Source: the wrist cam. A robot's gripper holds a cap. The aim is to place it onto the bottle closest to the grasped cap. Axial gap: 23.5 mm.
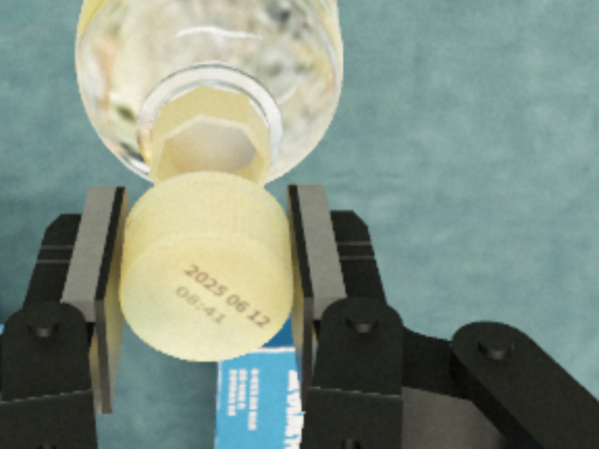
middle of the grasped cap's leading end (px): [207, 237]
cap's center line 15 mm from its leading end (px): [206, 295]
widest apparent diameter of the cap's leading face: 167 px
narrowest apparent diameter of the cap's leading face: 128 px
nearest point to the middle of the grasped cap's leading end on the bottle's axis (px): [210, 236]
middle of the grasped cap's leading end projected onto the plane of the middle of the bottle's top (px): [207, 169]
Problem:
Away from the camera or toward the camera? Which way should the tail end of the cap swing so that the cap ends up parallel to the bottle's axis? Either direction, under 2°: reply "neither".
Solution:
toward
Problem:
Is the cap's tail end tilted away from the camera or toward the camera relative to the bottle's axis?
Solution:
away
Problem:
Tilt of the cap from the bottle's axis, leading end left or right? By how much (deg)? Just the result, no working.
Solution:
0°
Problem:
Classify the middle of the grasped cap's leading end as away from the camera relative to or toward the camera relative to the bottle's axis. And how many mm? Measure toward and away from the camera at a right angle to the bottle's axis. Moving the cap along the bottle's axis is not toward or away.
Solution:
away, 0.3 mm
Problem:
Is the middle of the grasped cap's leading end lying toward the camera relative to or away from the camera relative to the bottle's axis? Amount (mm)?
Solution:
away, 0.3 mm
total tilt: 5°
